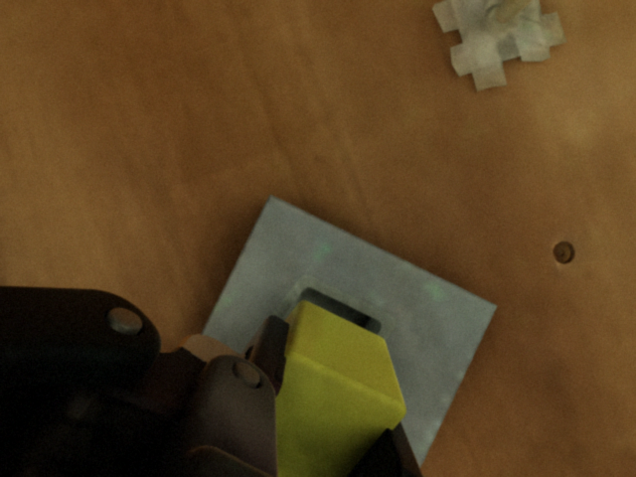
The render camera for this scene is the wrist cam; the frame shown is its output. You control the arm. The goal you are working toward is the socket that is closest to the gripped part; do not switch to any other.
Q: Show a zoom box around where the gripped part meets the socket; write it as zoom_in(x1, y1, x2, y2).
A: zoom_in(180, 170, 450, 440)
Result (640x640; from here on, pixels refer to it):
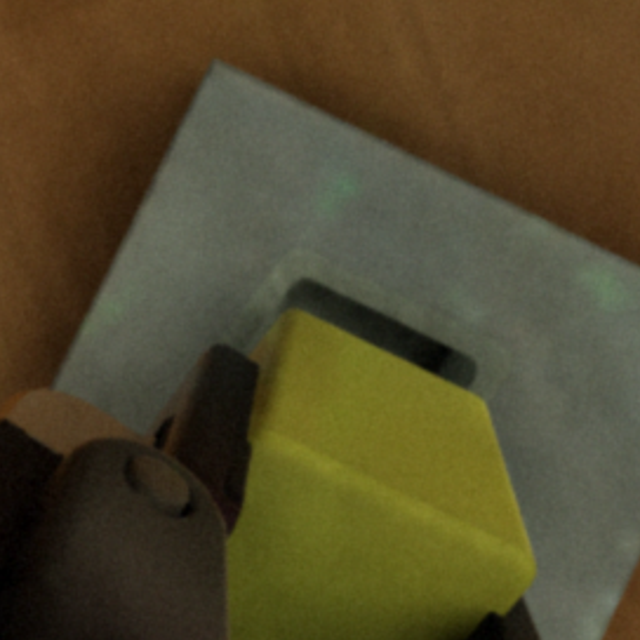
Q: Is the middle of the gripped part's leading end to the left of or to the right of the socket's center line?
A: left
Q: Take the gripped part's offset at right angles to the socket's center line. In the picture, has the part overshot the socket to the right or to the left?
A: It has overshot to the left.
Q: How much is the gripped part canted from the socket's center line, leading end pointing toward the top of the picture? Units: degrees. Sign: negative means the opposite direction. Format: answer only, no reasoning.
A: 11
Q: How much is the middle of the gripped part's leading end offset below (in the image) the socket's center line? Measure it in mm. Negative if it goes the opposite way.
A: 0.5
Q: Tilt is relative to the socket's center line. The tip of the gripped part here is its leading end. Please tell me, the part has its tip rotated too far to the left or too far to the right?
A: Too far to the right.
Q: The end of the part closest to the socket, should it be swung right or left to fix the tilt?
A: It should be swung left.
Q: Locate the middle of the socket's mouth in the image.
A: (330, 403)
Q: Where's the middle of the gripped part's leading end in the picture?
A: (322, 435)
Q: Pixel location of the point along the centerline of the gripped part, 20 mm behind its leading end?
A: (315, 524)
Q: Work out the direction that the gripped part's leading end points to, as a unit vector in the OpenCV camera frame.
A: [0.04, -0.17, 0.99]
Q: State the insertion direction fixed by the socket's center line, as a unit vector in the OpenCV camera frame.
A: [-0.02, 0.02, 1.00]
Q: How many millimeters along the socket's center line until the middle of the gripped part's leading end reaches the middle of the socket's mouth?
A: Hard to tell from nearly end-on: probably 10 to 24 mm. A look from the side would settle it.
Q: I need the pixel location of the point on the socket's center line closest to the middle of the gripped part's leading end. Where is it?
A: (332, 431)
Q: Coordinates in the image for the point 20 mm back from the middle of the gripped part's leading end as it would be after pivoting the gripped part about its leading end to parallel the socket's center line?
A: (325, 489)
